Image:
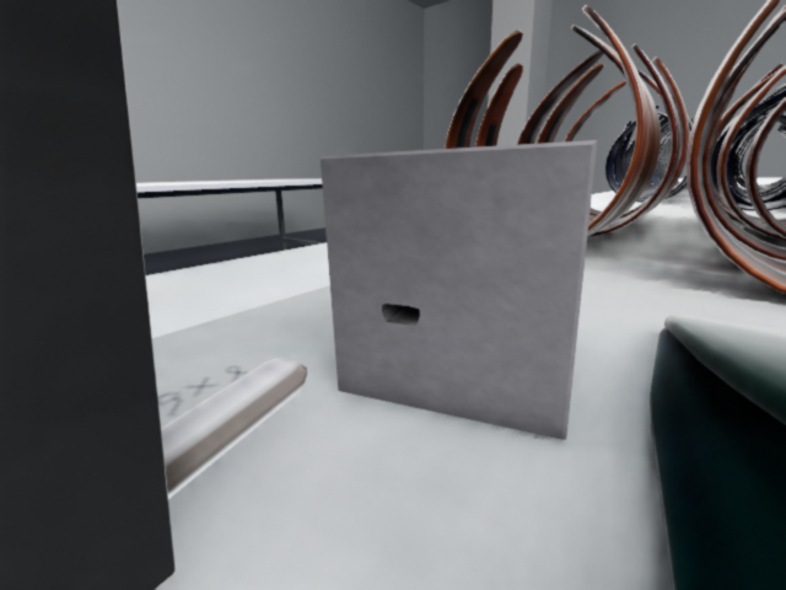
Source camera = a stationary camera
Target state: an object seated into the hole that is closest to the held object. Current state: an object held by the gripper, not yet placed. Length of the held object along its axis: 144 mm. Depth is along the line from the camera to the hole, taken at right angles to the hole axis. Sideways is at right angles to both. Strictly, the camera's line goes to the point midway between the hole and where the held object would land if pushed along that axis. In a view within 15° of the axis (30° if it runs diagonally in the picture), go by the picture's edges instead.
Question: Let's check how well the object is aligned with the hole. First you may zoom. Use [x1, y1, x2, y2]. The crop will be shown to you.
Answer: [110, 120, 510, 520]
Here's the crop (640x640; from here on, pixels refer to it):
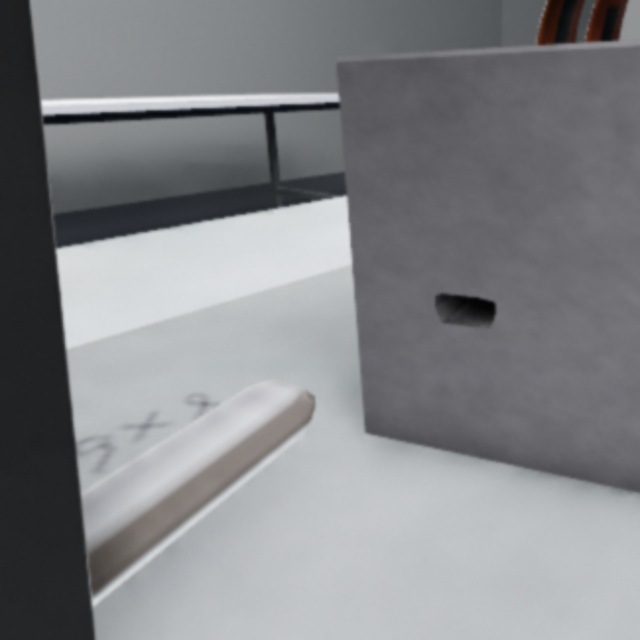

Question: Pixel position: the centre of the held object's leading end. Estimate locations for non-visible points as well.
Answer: (294, 398)

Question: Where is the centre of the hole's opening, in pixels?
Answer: (464, 311)

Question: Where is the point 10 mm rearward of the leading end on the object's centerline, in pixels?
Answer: (213, 457)

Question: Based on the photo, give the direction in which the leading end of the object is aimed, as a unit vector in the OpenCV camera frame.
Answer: [0.47, -0.34, 0.82]

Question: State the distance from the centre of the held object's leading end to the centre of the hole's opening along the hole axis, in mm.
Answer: 34.7

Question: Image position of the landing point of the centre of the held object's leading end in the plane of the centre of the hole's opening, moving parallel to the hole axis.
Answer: (447, 293)

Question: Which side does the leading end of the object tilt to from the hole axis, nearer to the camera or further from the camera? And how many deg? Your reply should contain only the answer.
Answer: 6 degrees nearer

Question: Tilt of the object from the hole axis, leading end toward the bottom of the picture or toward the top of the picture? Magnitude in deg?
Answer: 1 degree up
